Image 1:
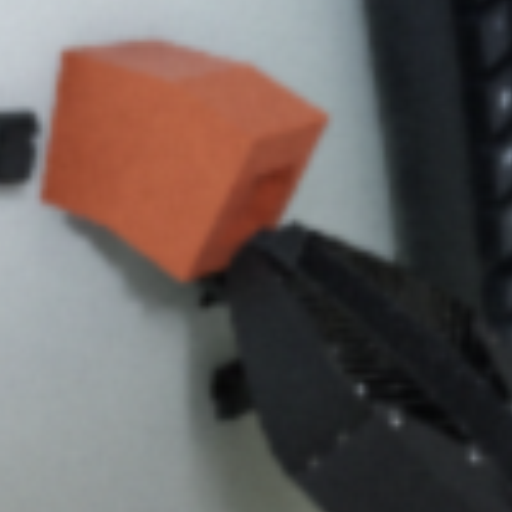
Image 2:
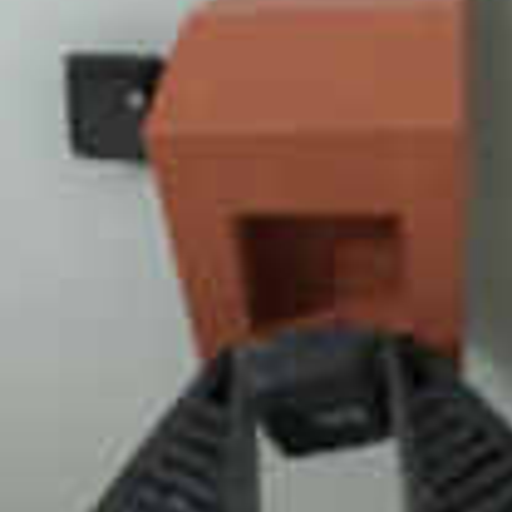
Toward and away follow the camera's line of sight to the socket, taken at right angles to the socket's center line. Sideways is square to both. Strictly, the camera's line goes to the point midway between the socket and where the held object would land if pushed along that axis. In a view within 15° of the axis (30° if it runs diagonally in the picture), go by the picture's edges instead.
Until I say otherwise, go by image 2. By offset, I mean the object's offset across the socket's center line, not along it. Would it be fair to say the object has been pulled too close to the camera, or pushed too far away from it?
pushed

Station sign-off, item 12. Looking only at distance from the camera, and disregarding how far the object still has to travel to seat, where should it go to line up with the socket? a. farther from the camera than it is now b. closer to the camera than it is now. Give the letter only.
b

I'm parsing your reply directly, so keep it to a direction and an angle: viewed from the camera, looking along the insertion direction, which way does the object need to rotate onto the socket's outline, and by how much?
clockwise 8°

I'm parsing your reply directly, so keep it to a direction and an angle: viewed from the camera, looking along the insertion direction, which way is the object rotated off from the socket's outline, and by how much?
counterclockwise 8°

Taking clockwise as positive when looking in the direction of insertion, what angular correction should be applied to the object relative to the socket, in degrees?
8°

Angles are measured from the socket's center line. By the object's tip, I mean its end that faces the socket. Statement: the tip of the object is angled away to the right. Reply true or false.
false

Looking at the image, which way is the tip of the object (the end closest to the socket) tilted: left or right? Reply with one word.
left

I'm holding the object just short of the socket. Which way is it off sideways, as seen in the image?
Right.

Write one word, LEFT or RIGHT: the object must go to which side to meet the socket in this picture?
LEFT

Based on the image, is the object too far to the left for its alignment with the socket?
No
